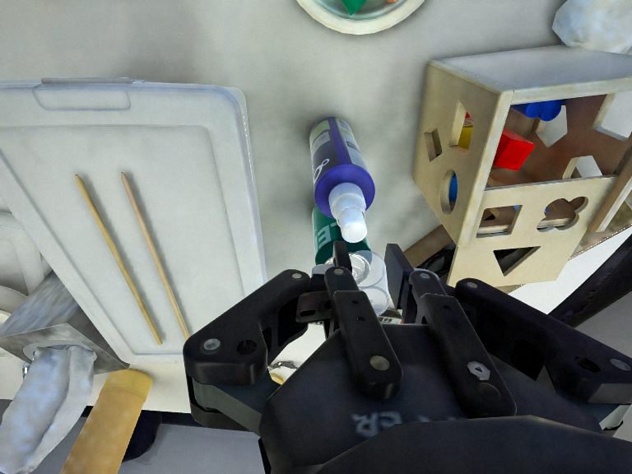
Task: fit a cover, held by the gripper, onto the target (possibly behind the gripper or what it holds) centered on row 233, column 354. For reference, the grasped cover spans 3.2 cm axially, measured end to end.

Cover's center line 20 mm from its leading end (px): x=367, y=289
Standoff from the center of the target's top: 34.4 mm
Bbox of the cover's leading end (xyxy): [341, 250, 385, 287]
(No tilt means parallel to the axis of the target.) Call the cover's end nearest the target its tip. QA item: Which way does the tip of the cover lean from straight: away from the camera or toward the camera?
The tip leans 15° away from the camera.
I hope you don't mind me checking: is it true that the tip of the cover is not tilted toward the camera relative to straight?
Yes
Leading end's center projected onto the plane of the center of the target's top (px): x=354, y=233
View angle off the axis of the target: 39°
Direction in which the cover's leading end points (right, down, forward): [0.04, -0.42, 0.91]
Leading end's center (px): x=363, y=269
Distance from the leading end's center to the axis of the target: 0.5 mm
